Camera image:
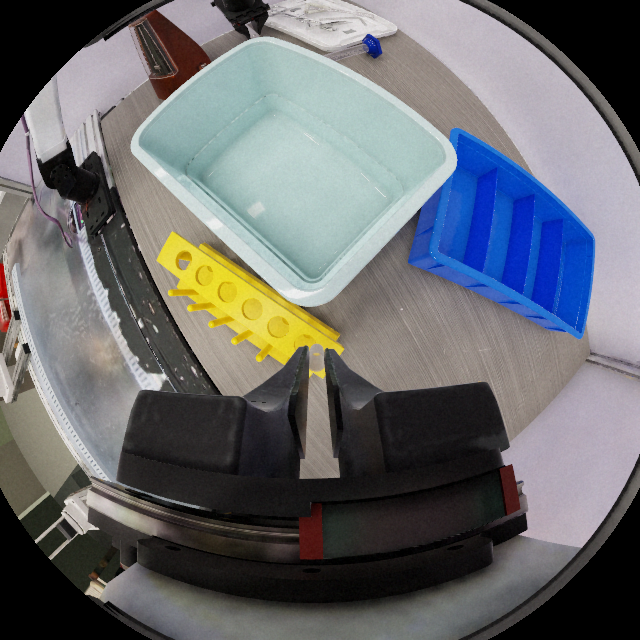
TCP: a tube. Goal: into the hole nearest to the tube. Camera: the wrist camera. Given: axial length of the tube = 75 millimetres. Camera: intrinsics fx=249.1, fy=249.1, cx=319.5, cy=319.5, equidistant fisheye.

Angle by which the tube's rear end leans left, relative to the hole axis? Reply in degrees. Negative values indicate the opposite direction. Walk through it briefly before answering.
Leading end at (316, 349)
50 mm back along its center line: (316, 356)
If it were straight, that would be at (315, 365)
The difference has a component of 0.7 px right
At about 1.45 px/mm, that's 0.7 / 1.45 = 0.5 mm
Its rear end leans asin(0.5 / 50) = 1° that way, so its leading end points left
So: -1
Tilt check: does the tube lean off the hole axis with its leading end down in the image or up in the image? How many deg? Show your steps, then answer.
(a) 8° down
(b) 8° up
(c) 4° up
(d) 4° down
Leading end at (316, 349)
50 mm back along its center line: (316, 356)
If it were straight, that would be at (315, 365)
The difference has a component of 9.2 px up in the image
At about 1.39 px/mm, that's 9.2 / 1.39 = 6.6 mm
Its rear end leans asin(6.6 / 50) = 8° that way, so its leading end points down in the image
So: a
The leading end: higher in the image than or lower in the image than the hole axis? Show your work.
Leading end at (316, 349), hole at (304, 345)
Gap along the axis ≈ 25.0 mm
Pushed straight in, it lands at (317, 343)
Its miss has a component of 1.5 px up in the image
Scale that way ≈ 0.99 px/mm
Offset = 1.5 / 0.99 = 1.5 mm
So: higher
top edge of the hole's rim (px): (304, 334)
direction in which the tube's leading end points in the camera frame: [-0.01, 0.02, 1.00]
